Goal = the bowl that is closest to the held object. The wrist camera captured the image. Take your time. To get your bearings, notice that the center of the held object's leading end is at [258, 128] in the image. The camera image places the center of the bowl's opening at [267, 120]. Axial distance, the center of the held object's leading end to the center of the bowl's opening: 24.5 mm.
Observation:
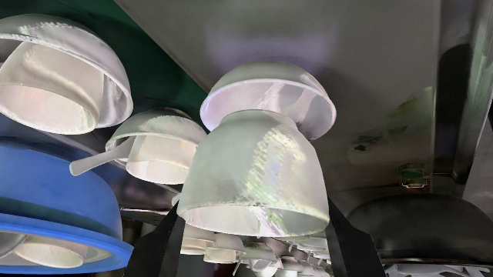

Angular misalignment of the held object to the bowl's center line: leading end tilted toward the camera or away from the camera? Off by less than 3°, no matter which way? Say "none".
none
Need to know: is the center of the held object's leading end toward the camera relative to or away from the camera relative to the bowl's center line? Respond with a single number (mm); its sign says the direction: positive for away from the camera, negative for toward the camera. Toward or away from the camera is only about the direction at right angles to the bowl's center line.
-34.3
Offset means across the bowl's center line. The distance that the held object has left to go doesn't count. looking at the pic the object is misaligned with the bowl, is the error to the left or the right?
to the left
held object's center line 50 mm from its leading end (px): [252, 223]
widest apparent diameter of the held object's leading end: 79 px
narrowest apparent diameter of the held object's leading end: 36 px
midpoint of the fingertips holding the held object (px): [253, 195]
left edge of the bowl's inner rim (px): [204, 119]
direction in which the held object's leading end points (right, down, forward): [0.07, -0.90, 0.43]
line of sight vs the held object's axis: 63°
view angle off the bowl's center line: 60°
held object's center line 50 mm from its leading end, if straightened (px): [254, 223]
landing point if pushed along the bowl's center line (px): [259, 90]
